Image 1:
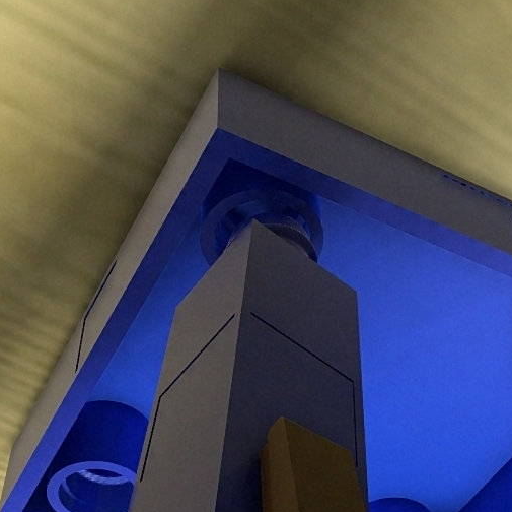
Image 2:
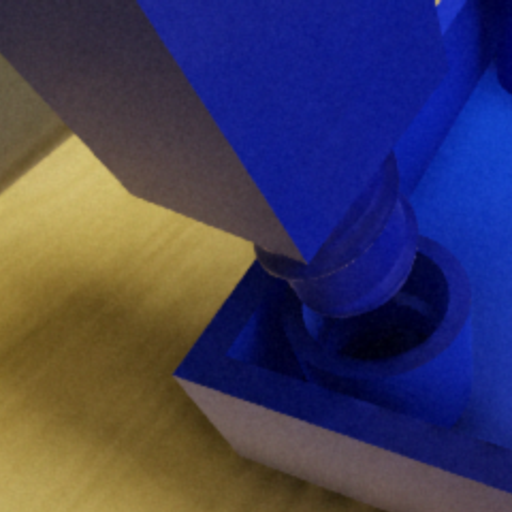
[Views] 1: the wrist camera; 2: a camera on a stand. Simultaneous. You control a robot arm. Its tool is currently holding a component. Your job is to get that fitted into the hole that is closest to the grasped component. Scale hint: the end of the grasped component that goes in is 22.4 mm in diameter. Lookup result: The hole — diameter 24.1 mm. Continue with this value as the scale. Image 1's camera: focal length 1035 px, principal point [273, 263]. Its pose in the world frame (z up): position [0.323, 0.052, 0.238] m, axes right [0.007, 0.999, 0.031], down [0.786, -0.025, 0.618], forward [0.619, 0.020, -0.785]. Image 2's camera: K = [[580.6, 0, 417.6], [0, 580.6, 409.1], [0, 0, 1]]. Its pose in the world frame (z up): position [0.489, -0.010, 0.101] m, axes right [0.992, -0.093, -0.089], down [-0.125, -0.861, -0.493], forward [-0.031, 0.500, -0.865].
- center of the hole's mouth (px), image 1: [261, 240]
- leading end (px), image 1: [269, 247]
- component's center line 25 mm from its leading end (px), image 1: [264, 299]
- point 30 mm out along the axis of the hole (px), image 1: [264, 318]
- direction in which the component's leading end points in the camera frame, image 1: [0.04, -0.49, 0.87]
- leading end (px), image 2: [354, 265]
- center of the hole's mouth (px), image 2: [375, 298]
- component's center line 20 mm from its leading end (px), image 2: [302, 168]
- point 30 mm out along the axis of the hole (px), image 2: [337, 134]
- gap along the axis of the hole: 0.006 m
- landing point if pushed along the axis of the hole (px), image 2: [361, 291]
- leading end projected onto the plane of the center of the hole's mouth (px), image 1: [269, 232]
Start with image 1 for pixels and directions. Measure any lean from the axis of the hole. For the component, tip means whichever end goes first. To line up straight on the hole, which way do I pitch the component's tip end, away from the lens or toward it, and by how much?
Toward the lens, 9°
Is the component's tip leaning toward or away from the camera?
It's leaning away from the camera.
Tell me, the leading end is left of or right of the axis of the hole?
right
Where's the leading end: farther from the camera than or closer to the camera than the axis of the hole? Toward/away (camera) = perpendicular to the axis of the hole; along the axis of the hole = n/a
closer
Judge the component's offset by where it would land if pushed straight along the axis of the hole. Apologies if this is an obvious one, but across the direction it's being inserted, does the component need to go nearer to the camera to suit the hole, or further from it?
further
